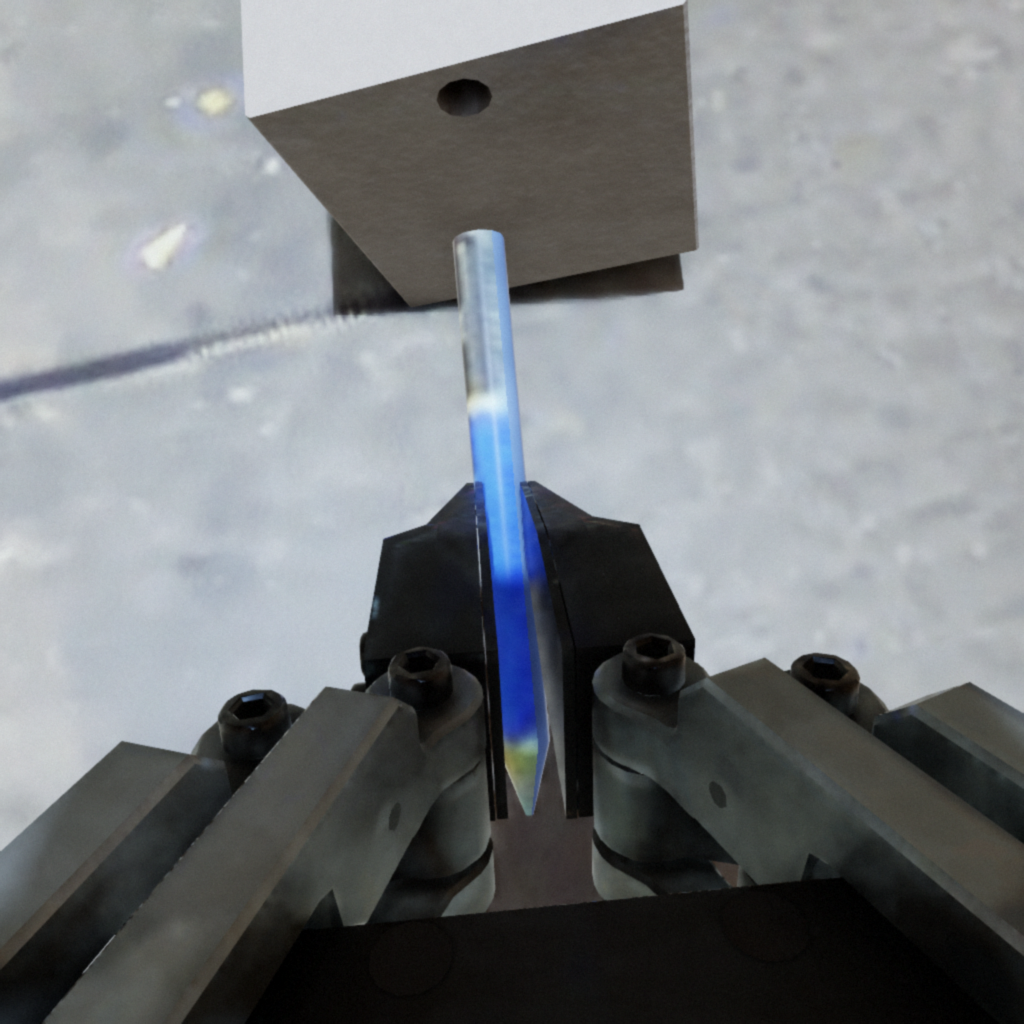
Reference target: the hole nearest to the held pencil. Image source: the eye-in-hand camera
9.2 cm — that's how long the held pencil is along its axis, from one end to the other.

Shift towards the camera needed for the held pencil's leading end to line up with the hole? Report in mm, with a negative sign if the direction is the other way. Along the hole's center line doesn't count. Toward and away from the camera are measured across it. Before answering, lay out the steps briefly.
Leading end at (478, 240), hole at (464, 98)
Gap along the axis ≈ 24.8 mm
Pushed straight in, it lands at (465, 105)
Its miss has a component of 7.2 px farther from the camera
Scale that way ≈ 4.05 px/mm
Offset = 7.2 / 4.05 = 1.8 mm
=> 1.8

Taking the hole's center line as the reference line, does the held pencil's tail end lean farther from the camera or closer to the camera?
farther
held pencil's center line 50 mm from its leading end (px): (505, 546)
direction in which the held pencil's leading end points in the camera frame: [-0.09, -0.99, 0.07]
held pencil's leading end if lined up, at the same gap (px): (477, 234)
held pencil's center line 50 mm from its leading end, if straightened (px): (507, 542)
